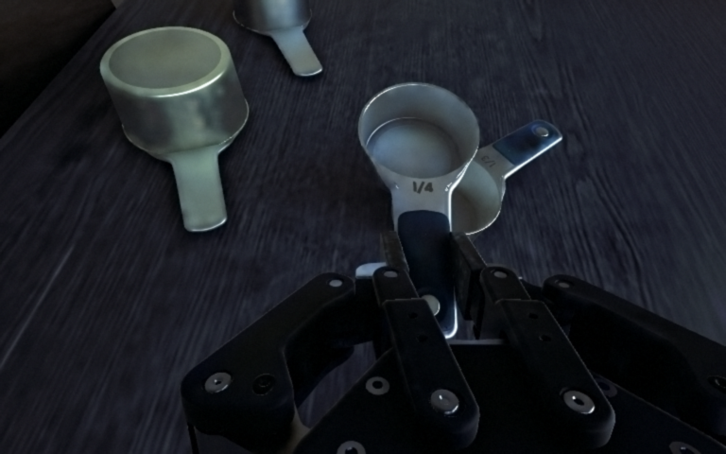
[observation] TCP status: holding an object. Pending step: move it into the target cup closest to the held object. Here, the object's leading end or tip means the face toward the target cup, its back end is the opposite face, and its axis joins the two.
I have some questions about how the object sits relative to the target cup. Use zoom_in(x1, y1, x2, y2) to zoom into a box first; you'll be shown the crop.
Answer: zoom_in(270, 70, 610, 410)
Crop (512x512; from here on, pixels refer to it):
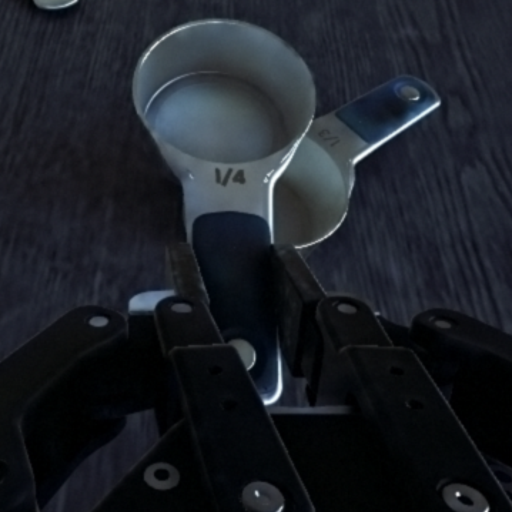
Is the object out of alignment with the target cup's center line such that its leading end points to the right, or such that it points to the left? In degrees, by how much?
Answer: 0°
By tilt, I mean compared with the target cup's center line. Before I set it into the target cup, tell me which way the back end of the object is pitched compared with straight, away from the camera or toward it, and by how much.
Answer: Toward the camera by 10°
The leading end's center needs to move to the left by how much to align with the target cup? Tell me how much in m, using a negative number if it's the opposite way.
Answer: -0.025
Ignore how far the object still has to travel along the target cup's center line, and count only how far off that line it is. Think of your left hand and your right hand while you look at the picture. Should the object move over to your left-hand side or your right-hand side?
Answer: It should move over to the right-hand side.
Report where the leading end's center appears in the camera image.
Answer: [213, 131]
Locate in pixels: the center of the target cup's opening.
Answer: [266, 178]
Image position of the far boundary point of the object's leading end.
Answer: [234, 76]
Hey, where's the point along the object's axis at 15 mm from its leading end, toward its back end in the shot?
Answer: [219, 106]
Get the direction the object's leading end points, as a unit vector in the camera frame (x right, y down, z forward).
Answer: [-0.02, 0.41, 0.91]
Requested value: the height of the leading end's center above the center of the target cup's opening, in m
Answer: 0.018
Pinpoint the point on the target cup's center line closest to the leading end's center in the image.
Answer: [280, 146]
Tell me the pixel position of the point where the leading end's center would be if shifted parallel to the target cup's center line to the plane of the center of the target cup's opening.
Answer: [204, 164]
